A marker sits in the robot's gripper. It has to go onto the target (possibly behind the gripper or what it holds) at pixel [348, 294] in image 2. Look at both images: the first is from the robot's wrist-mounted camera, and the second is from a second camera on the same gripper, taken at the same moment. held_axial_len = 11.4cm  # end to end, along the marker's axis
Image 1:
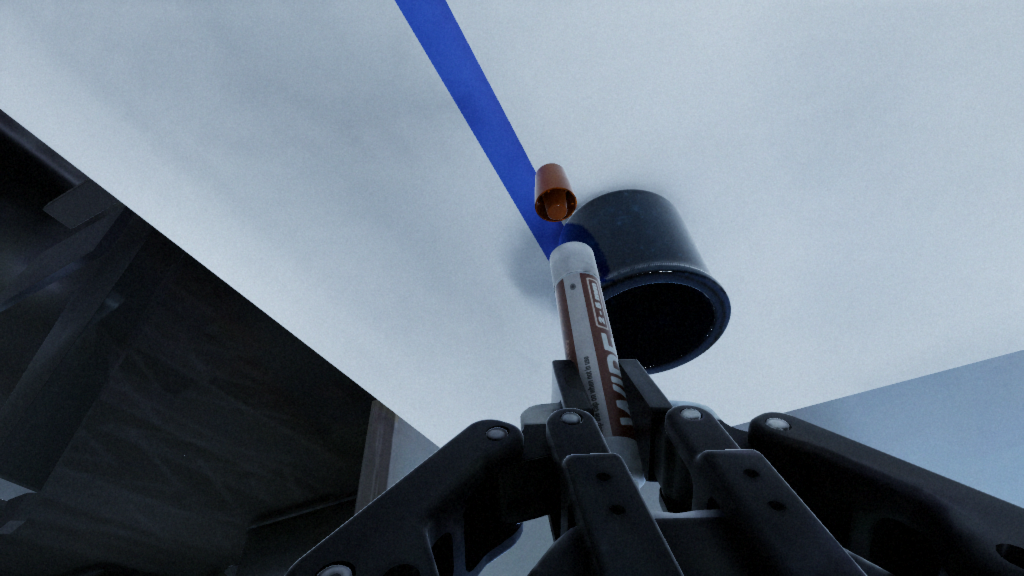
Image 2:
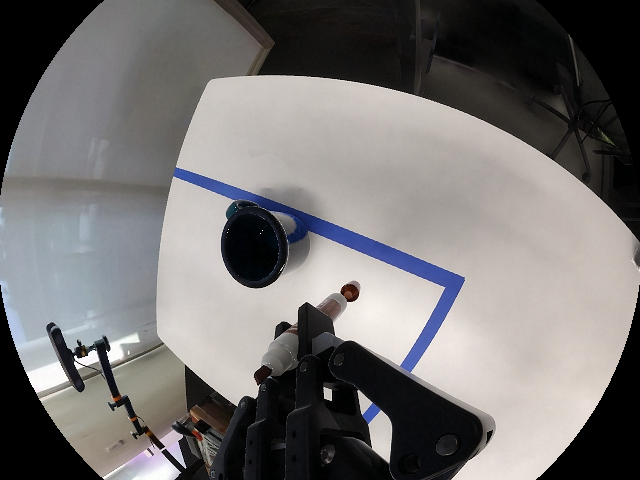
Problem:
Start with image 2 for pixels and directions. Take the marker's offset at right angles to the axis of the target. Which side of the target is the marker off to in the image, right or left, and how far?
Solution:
Left, 4.5 mm
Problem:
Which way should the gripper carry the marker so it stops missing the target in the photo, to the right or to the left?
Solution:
It should carry it to the right.
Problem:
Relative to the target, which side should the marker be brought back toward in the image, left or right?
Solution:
Right
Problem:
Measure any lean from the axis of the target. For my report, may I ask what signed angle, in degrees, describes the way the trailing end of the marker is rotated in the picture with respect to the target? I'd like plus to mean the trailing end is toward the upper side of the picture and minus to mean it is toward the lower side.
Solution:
+1.5°
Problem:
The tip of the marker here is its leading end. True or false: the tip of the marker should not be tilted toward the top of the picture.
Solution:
False
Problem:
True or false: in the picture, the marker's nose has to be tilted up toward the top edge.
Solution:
True
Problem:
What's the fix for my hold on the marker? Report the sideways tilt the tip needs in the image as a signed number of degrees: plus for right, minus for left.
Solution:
-1.9°
